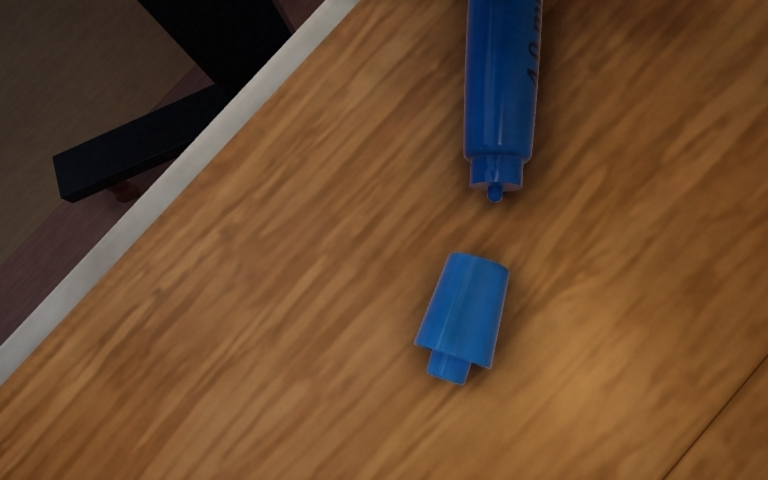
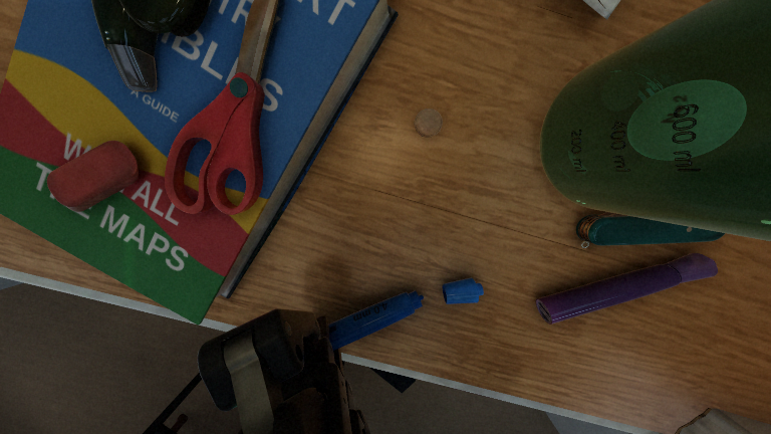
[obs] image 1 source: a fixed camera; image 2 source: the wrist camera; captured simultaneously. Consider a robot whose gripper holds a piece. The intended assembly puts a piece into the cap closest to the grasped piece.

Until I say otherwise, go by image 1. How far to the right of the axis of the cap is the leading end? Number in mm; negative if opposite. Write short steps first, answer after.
Leading end at (494, 202), cap at (479, 262)
Gap along the axis ≈ 15.4 mm
Pushed straight in, it lands at (476, 263)
Its miss has a component of 2.5 px to the left
Scale that way ≈ 4.38 px/mm
Offset = 2.5 / 4.38 = 0.6 mm
Answer: -0.6

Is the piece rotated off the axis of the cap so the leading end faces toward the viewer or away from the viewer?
away

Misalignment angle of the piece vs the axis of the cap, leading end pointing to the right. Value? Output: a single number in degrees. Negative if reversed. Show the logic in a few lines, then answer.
Leading end at (494, 202)
30 mm back along its center line: (500, 80)
If it were straight, that would be at (528, 89)
The difference has a component of 28.7 px to the left
At about 4.13 px/mm, that's 28.7 / 4.13 = 6.9 mm
Its rear end leans asin(6.9 / 30) = 13° that way, so its leading end points to the right
Answer: 13
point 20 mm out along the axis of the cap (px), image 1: (503, 182)
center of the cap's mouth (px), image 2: (444, 294)
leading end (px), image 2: (423, 296)
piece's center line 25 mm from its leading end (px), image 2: (392, 309)
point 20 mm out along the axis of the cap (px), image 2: (417, 297)
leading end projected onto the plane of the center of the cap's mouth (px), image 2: (443, 293)
